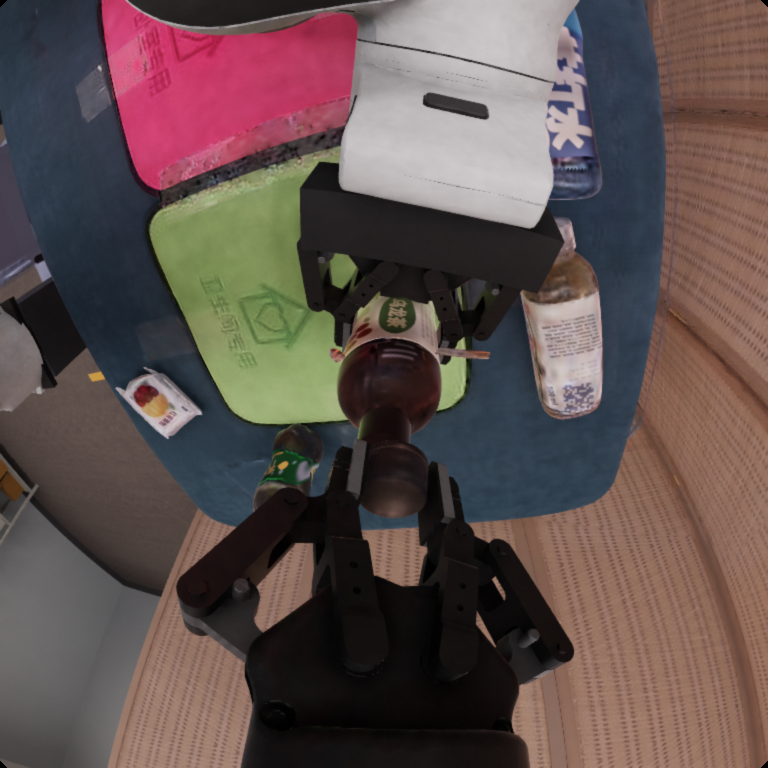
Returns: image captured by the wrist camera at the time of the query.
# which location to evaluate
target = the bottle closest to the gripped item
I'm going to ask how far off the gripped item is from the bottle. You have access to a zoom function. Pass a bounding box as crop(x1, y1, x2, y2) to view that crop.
crop(320, 410, 460, 550)
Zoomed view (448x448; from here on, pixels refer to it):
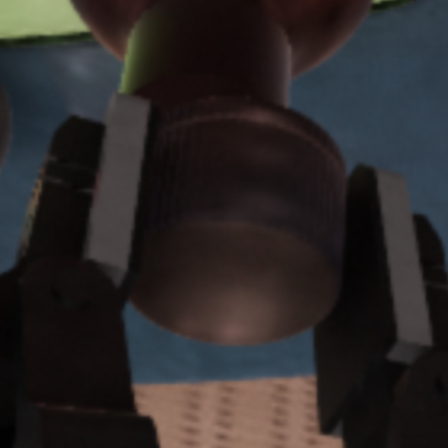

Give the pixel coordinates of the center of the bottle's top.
(200, 137)

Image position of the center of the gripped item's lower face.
(239, 169)

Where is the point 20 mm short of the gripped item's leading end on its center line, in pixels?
(229, 274)

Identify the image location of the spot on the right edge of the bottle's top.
(287, 144)

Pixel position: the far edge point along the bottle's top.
(195, 193)

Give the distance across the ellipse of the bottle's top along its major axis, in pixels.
174 px

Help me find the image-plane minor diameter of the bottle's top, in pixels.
116 px

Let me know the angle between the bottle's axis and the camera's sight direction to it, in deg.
48°

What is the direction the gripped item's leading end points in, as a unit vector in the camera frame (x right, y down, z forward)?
[0.09, -0.60, 0.80]

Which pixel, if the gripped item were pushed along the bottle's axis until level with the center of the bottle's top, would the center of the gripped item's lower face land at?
(242, 130)

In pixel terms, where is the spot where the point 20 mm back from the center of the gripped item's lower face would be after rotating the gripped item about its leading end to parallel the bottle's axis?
(231, 274)
